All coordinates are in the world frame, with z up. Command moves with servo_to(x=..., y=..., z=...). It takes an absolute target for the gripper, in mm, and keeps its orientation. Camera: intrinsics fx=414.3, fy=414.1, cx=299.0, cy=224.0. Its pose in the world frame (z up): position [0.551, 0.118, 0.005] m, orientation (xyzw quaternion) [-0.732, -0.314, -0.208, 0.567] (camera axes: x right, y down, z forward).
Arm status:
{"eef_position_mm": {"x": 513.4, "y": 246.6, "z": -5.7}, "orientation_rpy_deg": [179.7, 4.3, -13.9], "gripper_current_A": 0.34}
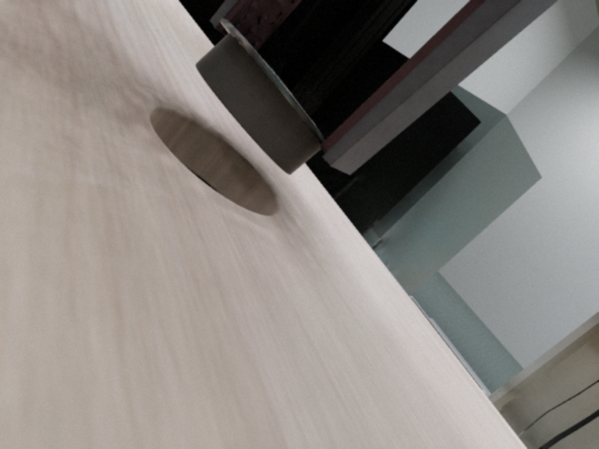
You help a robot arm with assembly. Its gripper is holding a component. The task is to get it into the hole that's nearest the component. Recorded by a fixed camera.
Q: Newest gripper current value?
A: 0.34 A
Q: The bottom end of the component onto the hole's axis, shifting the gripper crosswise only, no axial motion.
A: servo_to(x=517.9, y=237.1, z=-5.7)
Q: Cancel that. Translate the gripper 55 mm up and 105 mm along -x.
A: servo_to(x=408.4, y=246.6, z=49.3)
